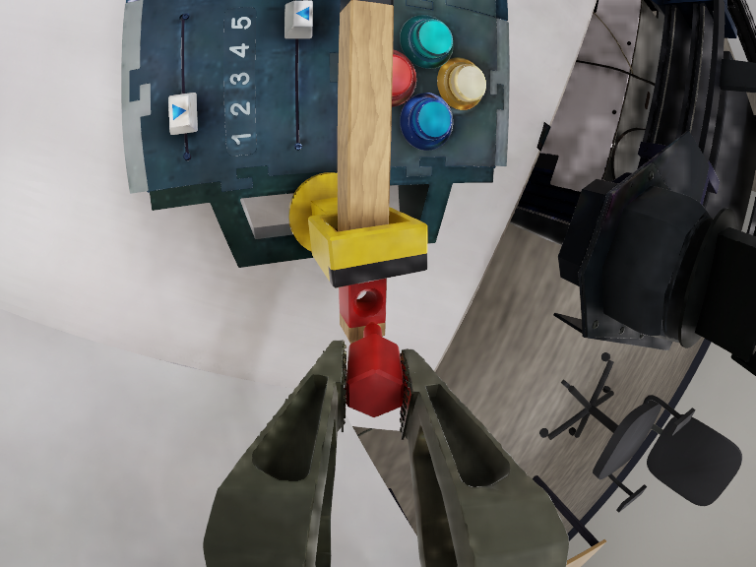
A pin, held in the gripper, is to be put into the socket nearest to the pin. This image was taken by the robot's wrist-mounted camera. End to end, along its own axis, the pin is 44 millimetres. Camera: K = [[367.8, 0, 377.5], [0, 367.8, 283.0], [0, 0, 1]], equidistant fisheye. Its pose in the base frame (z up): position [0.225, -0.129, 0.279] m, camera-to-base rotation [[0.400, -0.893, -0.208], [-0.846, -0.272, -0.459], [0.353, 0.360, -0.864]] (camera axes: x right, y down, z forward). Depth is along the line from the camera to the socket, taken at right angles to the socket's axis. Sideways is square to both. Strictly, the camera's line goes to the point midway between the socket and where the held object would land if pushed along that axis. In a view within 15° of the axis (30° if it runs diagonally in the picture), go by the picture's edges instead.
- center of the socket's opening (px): (368, 303)
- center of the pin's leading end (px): (372, 325)
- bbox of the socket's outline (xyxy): [354, 289, 381, 316]
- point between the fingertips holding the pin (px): (373, 357)
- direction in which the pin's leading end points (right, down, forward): [-0.03, -0.38, 0.92]
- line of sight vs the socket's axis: 32°
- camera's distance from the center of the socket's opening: 14.5 cm
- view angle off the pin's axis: 29°
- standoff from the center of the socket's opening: 3.4 mm
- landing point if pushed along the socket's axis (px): (369, 321)
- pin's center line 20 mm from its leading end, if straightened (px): (391, 350)
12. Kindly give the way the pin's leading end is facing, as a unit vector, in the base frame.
[0.14, -0.30, -0.95]
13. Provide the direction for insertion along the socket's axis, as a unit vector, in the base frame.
[0.00, 0.00, -1.00]
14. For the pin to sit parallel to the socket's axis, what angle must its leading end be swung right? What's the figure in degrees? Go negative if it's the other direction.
-16
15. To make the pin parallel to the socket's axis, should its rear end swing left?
no
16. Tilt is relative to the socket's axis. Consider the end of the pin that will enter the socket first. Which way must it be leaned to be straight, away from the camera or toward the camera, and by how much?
Toward the camera, 11°
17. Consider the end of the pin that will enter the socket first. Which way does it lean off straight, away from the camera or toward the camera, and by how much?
Away from the camera, 11°
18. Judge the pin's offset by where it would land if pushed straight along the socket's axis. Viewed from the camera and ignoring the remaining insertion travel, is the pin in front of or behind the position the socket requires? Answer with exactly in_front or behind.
behind
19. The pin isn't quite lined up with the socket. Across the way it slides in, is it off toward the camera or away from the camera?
away
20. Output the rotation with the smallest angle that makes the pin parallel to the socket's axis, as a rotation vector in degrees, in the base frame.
[17, 8, 0]
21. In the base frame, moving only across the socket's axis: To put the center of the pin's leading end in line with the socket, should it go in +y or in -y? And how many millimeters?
+y, 3.9 mm
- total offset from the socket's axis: 8.2 mm
